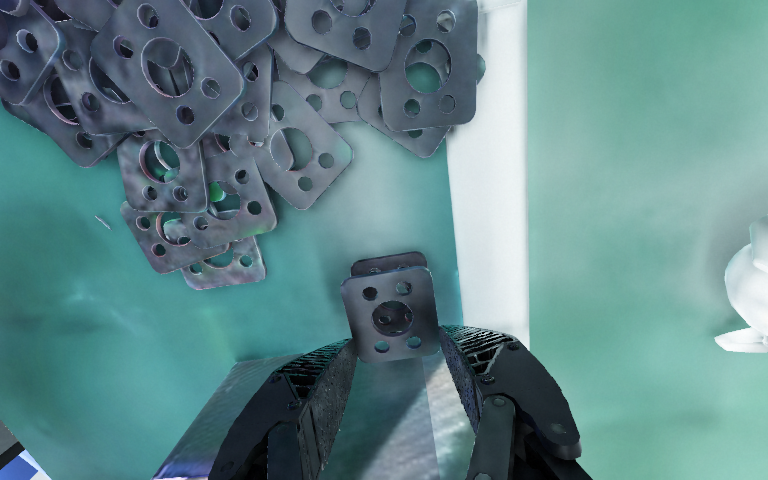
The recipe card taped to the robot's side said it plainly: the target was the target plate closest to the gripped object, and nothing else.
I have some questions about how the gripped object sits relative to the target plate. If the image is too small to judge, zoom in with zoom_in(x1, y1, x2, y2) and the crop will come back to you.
zoom_in(290, 230, 460, 400)
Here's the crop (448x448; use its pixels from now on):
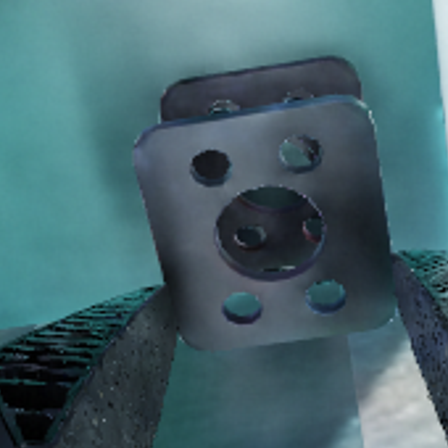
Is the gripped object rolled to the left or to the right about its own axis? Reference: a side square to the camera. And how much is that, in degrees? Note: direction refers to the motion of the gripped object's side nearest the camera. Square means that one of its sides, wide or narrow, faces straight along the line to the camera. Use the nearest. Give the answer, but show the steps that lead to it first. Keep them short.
Across its leading end, its midline runs from (157, 244) to (385, 210)
Square to the camera, that would run from (154, 229) to (386, 225)
So it's rolled about 9° to the left
Final answer: 9 deg left
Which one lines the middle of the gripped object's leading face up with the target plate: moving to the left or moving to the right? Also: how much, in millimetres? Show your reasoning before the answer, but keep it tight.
Leading end at (270, 227), target plate at (273, 174)
Gap along the axis ≈ 27.9 mm
Pushed straight on, it lands at (269, 164)
Its miss has a component of 4.2 px to the left
Scale that way ≈ 3.83 px/mm
Offset = 4.2 / 3.83 = 1.1 mm
Final answer: 1.1 mm right
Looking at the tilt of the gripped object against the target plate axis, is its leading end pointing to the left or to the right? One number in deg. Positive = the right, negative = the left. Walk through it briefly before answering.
Leading end at (270, 227)
10 mm back along its center line: (270, 255)
If it were straight, that would be at (270, 255)
The difference has a component of 0.3 px to the right
At about 4.78 px/mm, that's 0.3 / 4.78 = 0.1 mm
Its rear end leans asin(0.1 / 10) = 1° that way, so its leading end points to the left
Final answer: -1
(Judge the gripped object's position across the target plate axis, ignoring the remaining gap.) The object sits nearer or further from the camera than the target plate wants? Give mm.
Nearer, 3.1 mm.
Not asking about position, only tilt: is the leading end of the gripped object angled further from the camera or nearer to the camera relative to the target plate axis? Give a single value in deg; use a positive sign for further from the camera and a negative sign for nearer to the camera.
0
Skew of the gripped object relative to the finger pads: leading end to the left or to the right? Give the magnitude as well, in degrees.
Can't tell exactly from this view: somewhere between 9 deg left and 37 deg right. A closer look or another angle would help.
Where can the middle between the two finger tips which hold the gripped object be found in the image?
(282, 282)
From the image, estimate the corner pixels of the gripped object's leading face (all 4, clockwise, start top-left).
(127, 127), (368, 89), (400, 318), (184, 348)
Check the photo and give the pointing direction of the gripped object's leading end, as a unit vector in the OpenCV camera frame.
[0.02, -0.31, 0.95]
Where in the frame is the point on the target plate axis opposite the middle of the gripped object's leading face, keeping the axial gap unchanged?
(275, 239)
